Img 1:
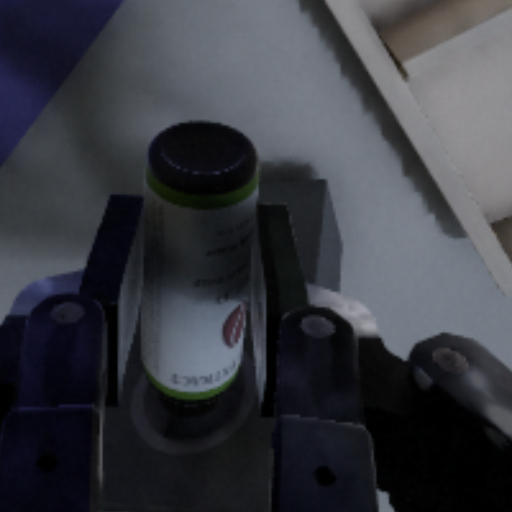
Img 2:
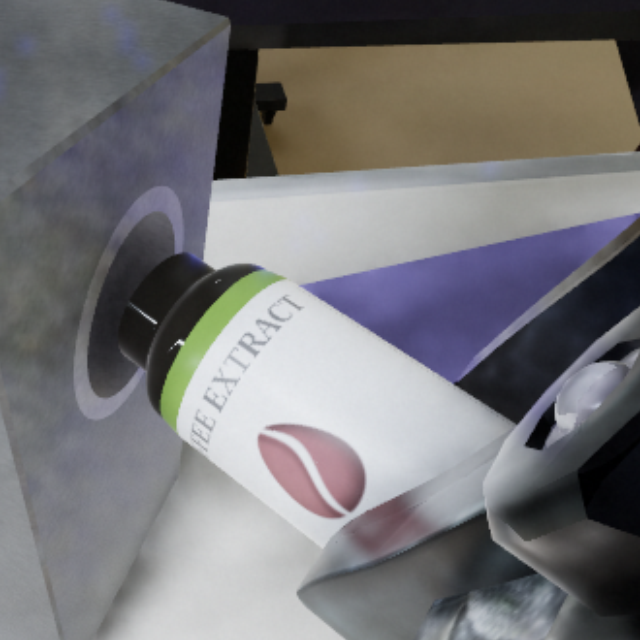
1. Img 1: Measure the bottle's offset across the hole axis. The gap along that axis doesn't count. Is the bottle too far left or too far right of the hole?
left

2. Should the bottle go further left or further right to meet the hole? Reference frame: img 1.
right

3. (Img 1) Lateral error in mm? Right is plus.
-0.8 mm

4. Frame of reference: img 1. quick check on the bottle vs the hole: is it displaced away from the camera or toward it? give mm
toward the camera, 1.9 mm

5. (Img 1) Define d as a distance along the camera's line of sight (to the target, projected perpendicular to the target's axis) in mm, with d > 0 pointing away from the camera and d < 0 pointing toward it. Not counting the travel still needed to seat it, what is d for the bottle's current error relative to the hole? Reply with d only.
-1.9

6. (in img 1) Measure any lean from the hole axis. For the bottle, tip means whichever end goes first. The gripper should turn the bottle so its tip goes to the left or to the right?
So the tip goes to the right.

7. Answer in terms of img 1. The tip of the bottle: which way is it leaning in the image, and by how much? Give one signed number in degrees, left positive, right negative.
17°

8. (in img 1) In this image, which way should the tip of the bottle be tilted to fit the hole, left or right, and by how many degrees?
Right, 17 degrees

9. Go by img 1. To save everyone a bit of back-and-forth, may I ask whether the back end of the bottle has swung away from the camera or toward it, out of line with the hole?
Toward

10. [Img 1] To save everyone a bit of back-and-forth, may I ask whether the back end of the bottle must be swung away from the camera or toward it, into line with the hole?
Away
